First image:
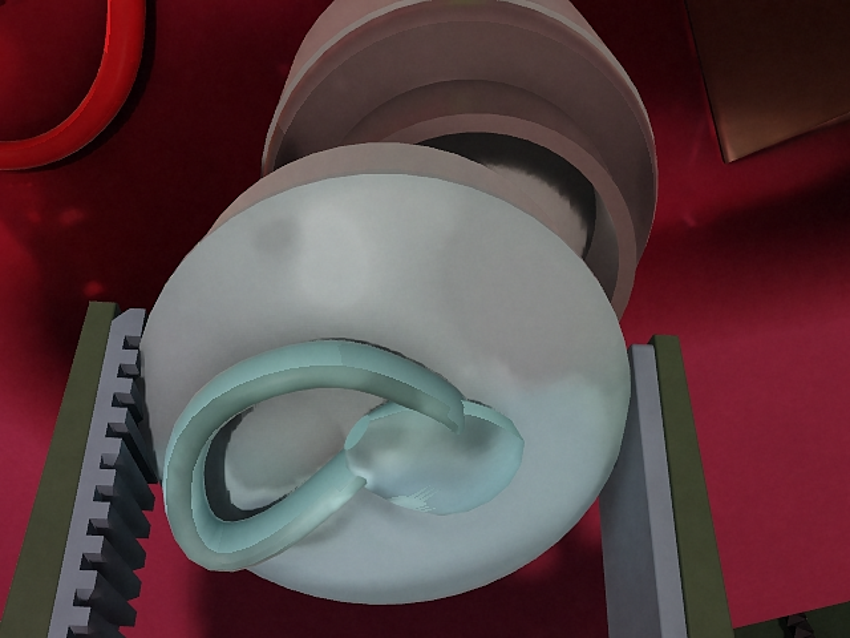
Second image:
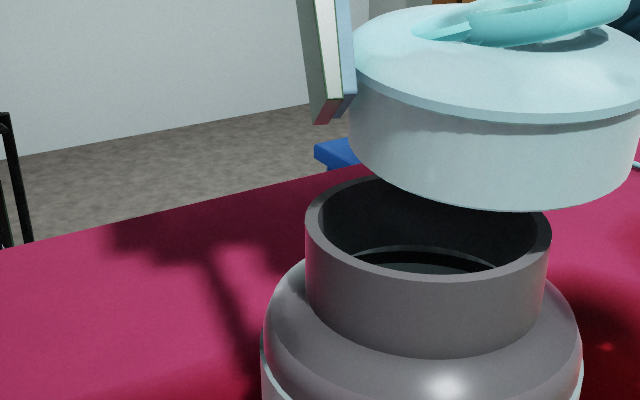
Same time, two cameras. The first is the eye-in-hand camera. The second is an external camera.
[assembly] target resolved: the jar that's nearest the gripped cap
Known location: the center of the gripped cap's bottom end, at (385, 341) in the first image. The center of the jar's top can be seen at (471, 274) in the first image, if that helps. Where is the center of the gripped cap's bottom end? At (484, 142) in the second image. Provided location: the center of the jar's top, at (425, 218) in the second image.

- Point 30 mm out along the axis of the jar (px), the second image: (434, 94)
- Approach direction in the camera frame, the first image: [-0.03, -0.51, 0.86]
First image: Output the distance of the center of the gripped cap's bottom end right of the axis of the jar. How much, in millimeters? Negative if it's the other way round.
-14.7
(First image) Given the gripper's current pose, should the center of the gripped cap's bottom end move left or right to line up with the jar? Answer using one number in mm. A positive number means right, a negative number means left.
14.7
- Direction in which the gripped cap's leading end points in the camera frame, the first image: [-0.03, -0.42, 0.91]
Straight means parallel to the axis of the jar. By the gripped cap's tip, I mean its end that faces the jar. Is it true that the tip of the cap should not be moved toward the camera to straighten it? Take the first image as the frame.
No
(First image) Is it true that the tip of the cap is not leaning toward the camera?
Yes
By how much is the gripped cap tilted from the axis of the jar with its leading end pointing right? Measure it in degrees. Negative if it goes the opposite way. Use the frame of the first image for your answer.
-1
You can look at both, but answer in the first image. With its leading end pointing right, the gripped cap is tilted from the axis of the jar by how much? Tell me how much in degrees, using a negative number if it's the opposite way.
-1
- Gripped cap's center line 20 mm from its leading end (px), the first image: (385, 405)
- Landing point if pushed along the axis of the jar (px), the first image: (386, 290)
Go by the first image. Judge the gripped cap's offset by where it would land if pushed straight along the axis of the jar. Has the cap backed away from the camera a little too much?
Yes
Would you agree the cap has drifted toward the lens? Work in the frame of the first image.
No
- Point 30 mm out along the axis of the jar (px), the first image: (485, 372)
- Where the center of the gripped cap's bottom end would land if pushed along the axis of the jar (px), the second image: (477, 207)
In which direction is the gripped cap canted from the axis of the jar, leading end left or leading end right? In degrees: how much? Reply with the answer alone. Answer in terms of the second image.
2° left
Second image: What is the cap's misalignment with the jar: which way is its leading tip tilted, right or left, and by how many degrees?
Left, 2 degrees
